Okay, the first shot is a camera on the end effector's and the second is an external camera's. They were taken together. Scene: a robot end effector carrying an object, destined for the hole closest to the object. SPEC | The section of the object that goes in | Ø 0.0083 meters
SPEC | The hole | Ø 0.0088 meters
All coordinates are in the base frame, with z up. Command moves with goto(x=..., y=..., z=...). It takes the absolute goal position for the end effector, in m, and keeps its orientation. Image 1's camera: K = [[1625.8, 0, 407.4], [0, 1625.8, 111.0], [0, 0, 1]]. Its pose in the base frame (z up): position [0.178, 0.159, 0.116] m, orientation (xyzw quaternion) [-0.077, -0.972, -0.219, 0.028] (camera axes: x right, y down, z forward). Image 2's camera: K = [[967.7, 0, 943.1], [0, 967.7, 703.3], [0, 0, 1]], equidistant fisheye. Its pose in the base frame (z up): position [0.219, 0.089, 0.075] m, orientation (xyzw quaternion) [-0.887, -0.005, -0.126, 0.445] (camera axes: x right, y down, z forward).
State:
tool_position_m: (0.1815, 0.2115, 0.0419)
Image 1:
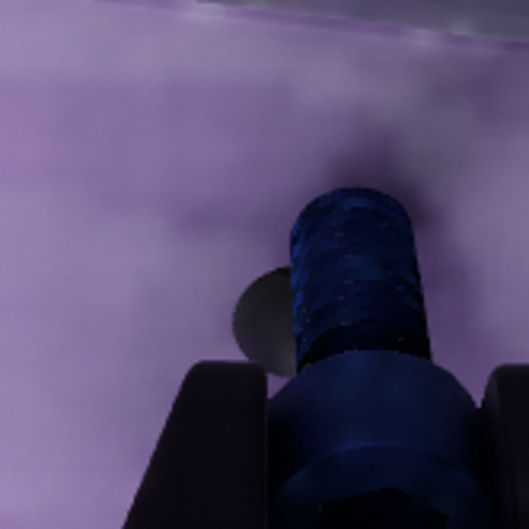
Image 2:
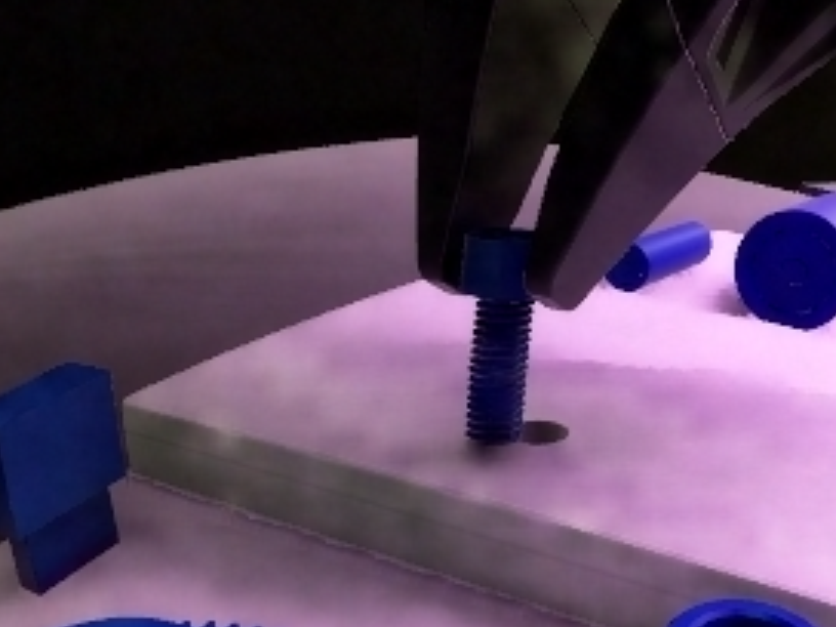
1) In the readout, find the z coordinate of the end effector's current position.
0.0419

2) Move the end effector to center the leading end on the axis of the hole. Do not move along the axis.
goto(x=0.1861, y=0.2187, z=0.0419)
